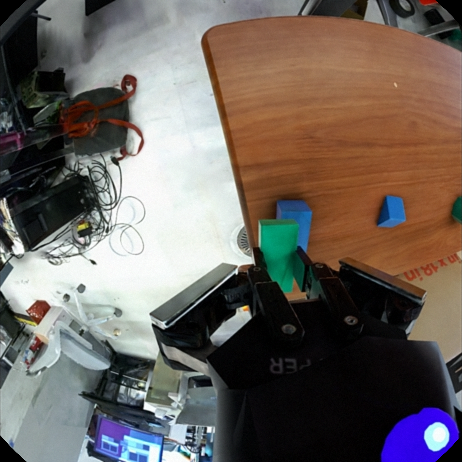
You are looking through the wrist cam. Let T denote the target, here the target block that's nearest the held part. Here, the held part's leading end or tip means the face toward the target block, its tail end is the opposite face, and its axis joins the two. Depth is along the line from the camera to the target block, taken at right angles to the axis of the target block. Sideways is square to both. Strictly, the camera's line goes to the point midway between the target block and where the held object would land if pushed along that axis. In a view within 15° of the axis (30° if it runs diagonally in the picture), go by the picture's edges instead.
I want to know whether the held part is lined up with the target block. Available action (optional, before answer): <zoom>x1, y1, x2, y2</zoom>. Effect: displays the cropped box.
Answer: <zoom>200, 170, 340, 310</zoom>
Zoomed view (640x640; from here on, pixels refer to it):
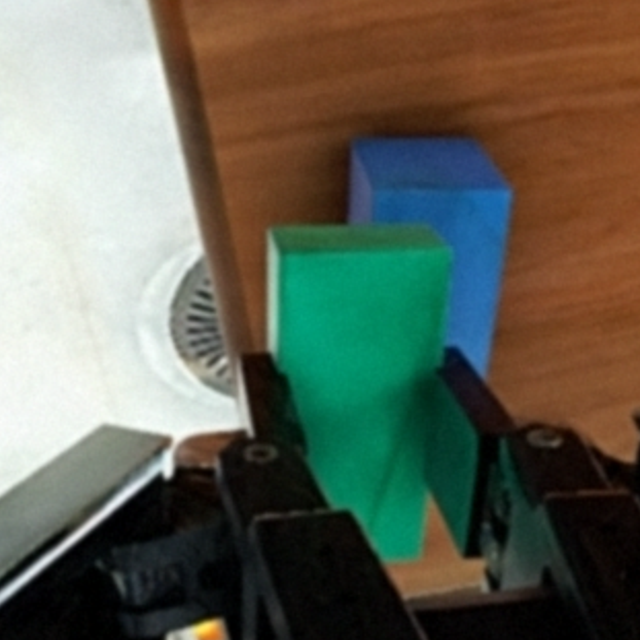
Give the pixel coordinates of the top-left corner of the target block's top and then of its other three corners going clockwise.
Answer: (373, 190), (514, 189), (478, 427), (354, 432)
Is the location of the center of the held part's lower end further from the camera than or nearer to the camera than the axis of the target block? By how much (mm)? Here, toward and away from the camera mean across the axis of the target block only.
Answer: 12.9 mm nearer
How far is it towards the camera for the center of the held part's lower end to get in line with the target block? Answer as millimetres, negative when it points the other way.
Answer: -12.9
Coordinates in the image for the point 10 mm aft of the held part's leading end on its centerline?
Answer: (352, 408)
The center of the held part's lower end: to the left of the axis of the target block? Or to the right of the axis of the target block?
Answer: left
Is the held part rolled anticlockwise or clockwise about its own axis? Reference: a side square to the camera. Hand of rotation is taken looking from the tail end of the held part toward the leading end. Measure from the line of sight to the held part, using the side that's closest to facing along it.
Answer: clockwise
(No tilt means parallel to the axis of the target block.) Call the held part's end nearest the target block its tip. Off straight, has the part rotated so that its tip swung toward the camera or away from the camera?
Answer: Away from the camera
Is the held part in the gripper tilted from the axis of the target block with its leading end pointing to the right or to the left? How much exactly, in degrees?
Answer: 5° left
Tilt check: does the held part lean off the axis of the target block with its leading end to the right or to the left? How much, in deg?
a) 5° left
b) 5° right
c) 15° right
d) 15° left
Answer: a
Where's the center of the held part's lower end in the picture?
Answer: (342, 383)
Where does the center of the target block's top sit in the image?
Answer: (431, 318)
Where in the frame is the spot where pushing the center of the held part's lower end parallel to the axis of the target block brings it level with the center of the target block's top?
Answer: (323, 299)
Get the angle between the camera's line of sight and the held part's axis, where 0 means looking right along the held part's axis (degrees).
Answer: 28
